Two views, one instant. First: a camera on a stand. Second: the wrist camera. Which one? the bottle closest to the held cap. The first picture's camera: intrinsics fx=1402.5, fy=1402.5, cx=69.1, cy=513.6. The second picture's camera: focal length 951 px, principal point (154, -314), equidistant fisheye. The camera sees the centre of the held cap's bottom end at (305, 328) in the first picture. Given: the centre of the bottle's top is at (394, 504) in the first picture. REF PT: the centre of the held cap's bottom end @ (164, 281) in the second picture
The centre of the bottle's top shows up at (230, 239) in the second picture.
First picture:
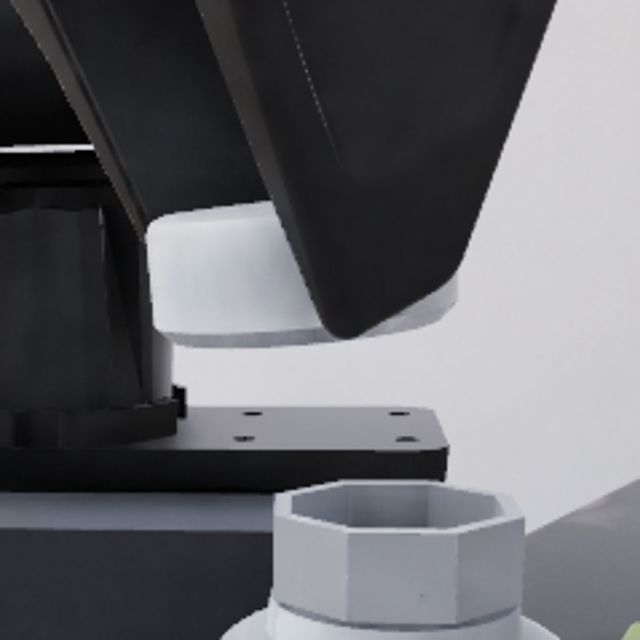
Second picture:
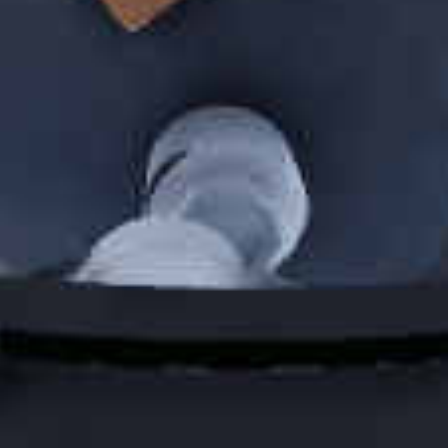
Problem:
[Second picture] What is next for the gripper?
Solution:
Tilt the held cap's rear end 4° to the near side, pivoting on its leading end. Move the held cap 11.9 mm right. Then push it straight on.
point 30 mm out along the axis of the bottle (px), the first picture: (402, 144)
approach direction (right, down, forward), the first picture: [0.03, 0.97, 0.22]
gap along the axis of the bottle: 14.3 mm
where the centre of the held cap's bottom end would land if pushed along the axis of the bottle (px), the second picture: (164, 249)
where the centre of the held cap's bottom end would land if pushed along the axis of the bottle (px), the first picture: (304, 482)
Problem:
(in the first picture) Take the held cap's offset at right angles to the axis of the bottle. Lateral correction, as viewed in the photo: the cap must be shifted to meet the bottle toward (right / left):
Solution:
Right
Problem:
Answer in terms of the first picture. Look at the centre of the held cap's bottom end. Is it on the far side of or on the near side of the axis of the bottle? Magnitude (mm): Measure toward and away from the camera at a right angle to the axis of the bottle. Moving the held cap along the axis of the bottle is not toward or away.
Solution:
far side, 8.9 mm
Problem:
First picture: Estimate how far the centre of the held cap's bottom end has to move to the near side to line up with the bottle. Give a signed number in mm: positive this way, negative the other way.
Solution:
8.9
